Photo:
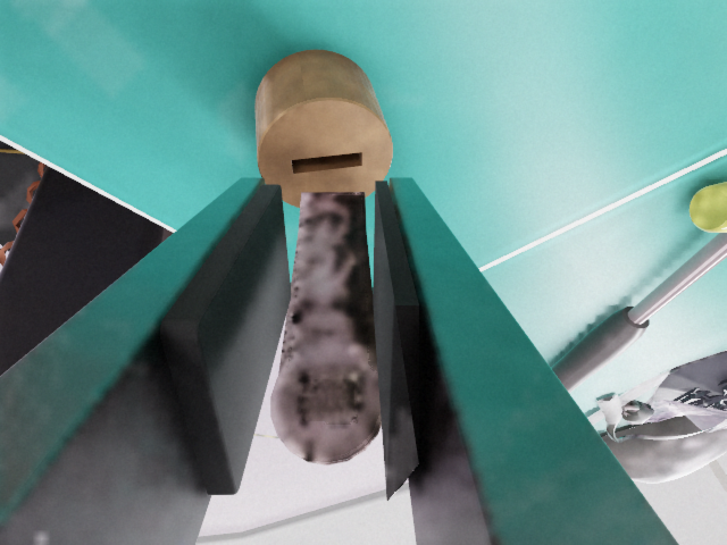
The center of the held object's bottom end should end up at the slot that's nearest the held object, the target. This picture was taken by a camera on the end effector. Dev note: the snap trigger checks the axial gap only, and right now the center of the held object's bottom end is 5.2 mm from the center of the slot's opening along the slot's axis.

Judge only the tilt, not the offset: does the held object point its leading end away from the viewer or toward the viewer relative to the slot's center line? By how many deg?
toward, 6°

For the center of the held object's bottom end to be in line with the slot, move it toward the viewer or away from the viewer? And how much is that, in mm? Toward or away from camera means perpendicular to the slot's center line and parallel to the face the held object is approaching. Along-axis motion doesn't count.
toward, 5.2 mm

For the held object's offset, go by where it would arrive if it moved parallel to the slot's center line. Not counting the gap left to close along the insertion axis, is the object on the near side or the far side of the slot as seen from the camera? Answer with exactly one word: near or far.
far

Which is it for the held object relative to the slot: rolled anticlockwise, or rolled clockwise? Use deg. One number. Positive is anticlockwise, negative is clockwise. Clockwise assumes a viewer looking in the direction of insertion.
0

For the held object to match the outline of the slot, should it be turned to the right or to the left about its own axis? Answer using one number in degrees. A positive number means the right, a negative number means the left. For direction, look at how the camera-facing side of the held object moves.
0

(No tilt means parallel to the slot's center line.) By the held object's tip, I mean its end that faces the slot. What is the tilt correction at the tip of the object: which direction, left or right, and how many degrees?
Left, 10°

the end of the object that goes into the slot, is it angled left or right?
right

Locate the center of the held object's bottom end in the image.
[333, 195]

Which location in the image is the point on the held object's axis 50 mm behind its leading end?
[328, 425]

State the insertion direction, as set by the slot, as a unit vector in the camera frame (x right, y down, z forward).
[-0.18, -0.80, 0.57]

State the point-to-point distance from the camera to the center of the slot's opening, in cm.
9.3 cm

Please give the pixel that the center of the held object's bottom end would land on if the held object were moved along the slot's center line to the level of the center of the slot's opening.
[330, 180]
